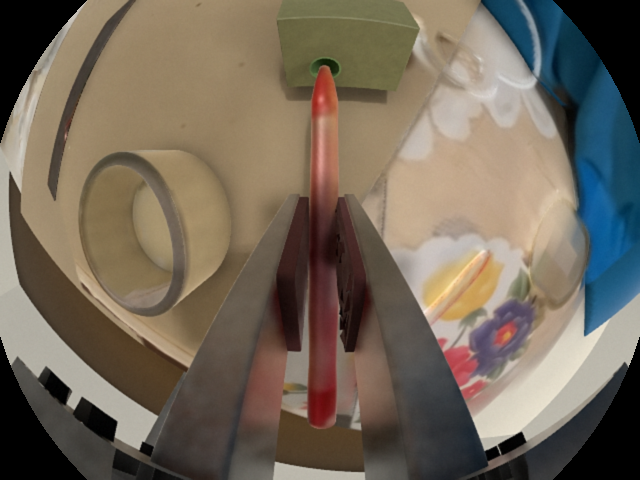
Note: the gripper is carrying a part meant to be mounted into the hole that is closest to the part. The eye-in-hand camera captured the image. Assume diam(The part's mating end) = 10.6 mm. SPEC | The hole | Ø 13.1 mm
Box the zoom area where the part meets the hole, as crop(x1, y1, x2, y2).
crop(250, 0, 400, 150)
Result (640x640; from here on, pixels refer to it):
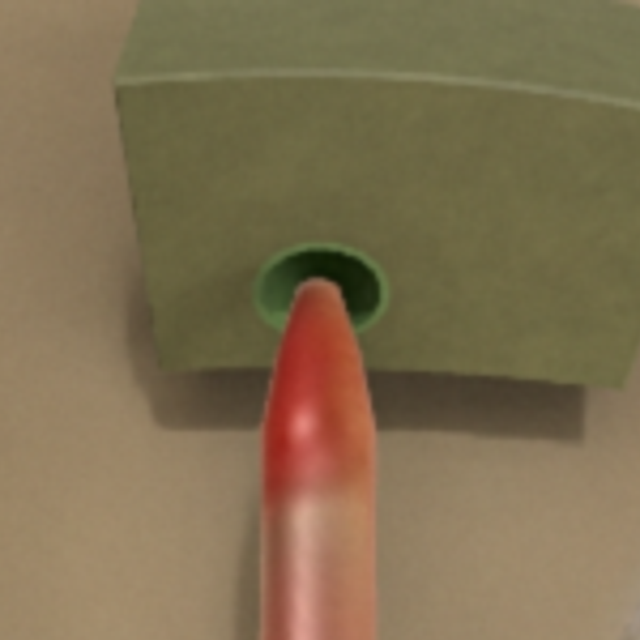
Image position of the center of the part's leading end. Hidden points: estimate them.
[318, 292]
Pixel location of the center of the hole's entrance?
[320, 294]
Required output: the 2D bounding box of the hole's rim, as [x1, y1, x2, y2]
[261, 249, 381, 335]
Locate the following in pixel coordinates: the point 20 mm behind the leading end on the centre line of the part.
[318, 441]
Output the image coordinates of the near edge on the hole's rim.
[320, 248]
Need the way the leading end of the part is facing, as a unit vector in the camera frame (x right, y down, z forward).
[0.01, -1.00, 0.02]
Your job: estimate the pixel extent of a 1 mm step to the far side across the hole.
6.6
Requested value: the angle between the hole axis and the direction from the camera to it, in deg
38
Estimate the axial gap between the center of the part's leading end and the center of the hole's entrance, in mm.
8
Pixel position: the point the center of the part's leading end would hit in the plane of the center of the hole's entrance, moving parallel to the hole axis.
[318, 250]
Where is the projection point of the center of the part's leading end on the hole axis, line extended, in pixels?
[321, 336]
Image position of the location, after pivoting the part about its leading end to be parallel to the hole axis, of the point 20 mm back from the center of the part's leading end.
[318, 422]
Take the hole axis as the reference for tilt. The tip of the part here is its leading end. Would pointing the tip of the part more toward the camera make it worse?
Yes
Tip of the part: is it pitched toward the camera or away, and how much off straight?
Toward, 8°
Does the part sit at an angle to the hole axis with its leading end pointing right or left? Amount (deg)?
0 deg
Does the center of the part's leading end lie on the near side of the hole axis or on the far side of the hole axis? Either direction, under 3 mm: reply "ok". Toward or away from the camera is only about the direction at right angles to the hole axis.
Near side
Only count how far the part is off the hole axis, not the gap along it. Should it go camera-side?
No.
